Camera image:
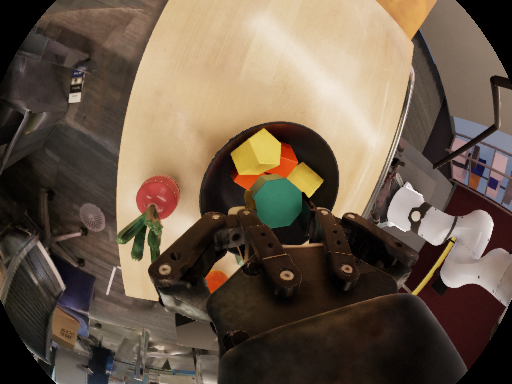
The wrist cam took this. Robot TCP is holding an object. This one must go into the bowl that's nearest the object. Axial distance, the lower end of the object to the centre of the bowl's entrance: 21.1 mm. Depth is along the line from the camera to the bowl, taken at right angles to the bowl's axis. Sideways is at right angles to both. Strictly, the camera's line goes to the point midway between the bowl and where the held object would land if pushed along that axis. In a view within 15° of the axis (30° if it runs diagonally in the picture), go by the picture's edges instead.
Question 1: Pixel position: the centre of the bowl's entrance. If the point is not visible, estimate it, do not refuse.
(278, 200)
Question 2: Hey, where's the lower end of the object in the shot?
(269, 194)
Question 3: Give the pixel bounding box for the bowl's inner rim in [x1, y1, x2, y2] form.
[201, 123, 338, 257]
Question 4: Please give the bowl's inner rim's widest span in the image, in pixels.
146 px
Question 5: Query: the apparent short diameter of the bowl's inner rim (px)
123 px
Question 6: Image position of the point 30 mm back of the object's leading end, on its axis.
(276, 202)
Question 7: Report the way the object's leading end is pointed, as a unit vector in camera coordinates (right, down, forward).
[-0.11, -0.18, 0.98]
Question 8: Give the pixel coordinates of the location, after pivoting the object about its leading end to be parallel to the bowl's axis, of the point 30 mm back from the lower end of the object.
(282, 209)
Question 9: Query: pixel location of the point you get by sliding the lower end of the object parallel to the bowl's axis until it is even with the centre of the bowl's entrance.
(262, 186)
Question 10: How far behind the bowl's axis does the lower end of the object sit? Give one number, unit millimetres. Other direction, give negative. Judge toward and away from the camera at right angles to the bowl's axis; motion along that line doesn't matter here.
-27
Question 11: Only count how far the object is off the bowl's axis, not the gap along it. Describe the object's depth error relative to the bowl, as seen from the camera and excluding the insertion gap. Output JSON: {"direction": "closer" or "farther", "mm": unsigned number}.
{"direction": "closer", "mm": 27}
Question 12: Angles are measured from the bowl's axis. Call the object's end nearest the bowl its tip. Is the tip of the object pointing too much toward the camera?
No
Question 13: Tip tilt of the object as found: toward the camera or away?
As found, the tip is tilted 17.3° away from the camera.
